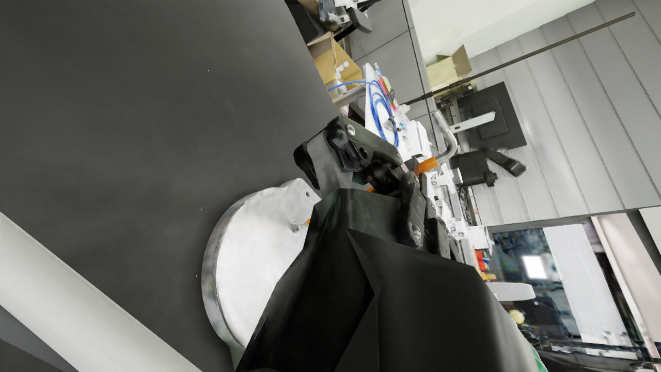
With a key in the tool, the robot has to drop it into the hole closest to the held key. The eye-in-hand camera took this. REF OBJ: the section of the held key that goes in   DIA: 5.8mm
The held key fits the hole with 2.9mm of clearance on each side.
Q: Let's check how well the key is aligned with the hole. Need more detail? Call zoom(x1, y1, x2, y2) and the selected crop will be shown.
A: zoom(240, 180, 340, 280)
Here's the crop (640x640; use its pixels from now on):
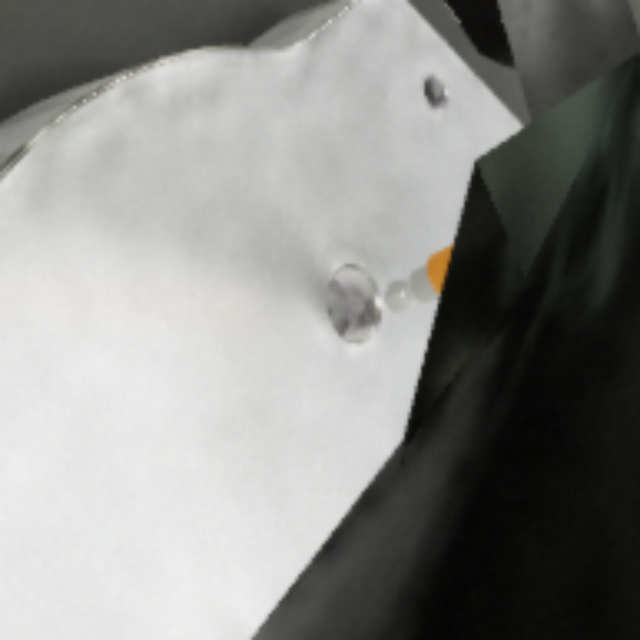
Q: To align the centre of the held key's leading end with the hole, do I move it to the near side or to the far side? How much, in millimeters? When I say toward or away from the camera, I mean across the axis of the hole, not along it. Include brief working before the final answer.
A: Leading end at (392, 300), hole at (354, 304)
Gap along the axis ≈ 7.8 mm
Pushed straight in, it lands at (356, 307)
Its miss has a component of 1.4 px to the far side
Scale that way ≈ 4.21 px/mm
Offset = 1.4 / 4.21 = 0.3 mm
=> Near side, 0.3 mm
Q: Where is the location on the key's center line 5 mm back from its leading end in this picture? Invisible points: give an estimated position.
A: (414, 289)
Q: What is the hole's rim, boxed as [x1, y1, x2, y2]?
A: [328, 267, 379, 341]
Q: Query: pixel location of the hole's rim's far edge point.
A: (378, 299)
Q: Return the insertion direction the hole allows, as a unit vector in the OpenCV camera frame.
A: [-0.82, 0.24, 0.52]
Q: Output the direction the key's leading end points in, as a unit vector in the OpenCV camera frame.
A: [-0.75, 0.43, 0.50]
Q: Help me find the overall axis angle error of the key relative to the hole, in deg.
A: 12°
